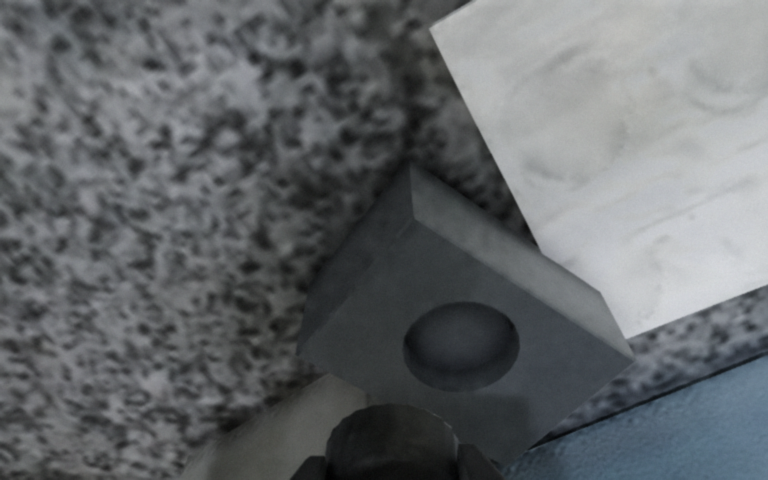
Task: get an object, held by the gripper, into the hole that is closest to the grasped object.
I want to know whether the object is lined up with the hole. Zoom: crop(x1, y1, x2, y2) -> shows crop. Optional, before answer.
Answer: crop(180, 30, 630, 480)
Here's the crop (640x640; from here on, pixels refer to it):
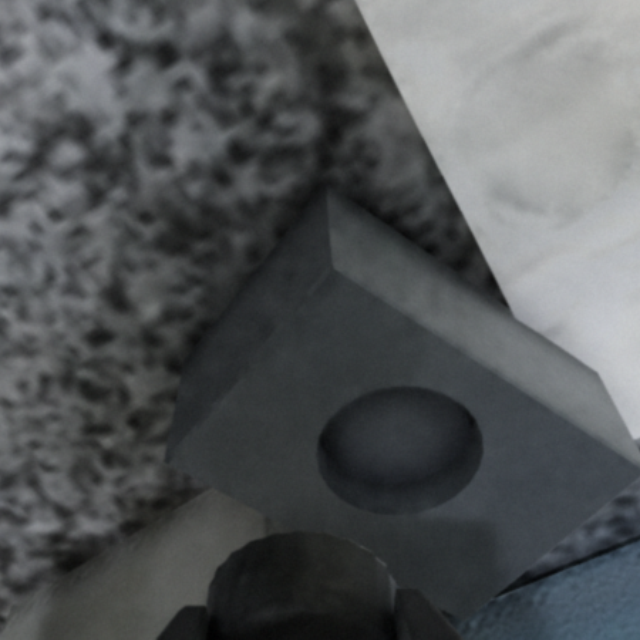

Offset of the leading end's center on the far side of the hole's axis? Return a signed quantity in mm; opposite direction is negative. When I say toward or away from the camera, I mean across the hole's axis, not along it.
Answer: -1.8

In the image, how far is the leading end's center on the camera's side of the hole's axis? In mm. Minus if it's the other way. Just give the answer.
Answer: 1.8

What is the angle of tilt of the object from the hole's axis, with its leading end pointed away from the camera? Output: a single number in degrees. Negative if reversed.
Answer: 1
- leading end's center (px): (302, 597)
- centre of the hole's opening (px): (399, 453)
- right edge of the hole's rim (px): (483, 447)
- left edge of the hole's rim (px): (316, 460)
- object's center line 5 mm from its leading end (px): (302, 627)
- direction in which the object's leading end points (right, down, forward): [0.01, -0.48, 0.88]
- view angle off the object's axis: 48°
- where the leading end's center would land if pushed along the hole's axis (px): (301, 452)
